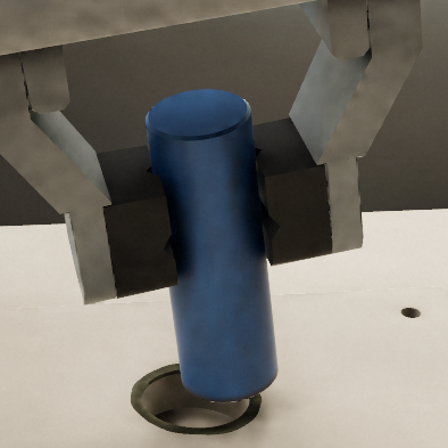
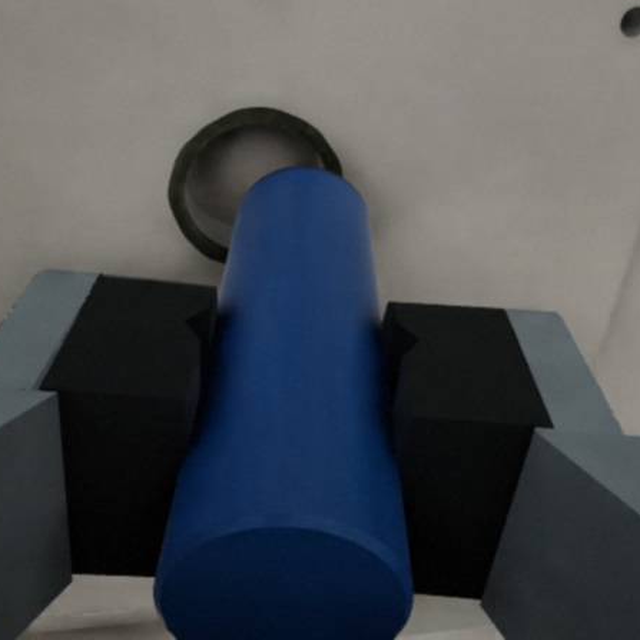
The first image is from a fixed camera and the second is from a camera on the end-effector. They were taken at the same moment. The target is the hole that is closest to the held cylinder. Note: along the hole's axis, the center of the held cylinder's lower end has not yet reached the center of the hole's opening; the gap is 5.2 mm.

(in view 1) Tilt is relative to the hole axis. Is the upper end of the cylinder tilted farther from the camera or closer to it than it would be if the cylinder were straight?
closer
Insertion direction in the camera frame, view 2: [-0.18, -0.45, 0.87]
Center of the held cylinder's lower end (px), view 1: (230, 374)
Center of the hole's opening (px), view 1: (195, 397)
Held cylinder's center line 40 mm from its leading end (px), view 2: (288, 490)
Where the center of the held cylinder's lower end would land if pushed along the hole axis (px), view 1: (228, 401)
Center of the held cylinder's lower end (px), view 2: (303, 224)
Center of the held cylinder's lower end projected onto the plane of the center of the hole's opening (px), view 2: (296, 206)
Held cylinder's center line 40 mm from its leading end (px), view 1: (203, 163)
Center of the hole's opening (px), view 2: (257, 192)

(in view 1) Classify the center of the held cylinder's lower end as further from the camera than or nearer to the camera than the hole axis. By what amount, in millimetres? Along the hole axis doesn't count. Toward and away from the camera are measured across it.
Nearer, 0.6 mm
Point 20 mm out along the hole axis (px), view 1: (202, 292)

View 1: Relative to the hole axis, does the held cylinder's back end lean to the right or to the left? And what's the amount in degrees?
Left, 9 degrees

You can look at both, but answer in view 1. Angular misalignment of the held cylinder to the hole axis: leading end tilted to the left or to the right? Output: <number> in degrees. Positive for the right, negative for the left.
9
